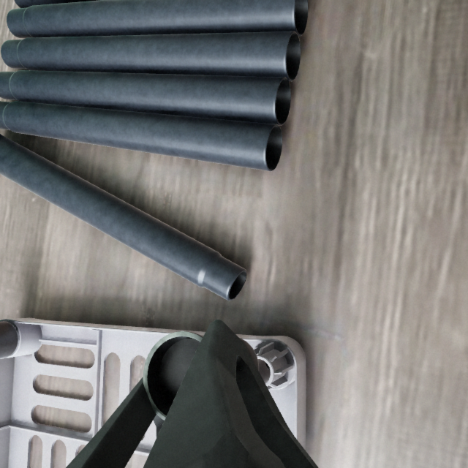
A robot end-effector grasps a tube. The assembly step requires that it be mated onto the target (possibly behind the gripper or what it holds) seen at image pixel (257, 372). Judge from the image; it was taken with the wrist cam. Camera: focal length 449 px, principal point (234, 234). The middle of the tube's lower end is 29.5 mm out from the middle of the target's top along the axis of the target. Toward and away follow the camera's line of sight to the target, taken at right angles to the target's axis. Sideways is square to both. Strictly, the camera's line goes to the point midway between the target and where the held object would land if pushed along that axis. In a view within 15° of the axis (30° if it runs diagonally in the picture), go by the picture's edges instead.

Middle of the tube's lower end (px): (232, 366)
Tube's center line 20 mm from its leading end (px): (209, 371)
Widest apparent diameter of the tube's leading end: 61 px
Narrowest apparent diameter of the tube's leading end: 54 px
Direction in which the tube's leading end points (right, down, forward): [0.38, 0.18, 0.91]
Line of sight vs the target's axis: 22 degrees
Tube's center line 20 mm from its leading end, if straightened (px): (210, 376)
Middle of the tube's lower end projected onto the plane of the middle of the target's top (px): (257, 354)
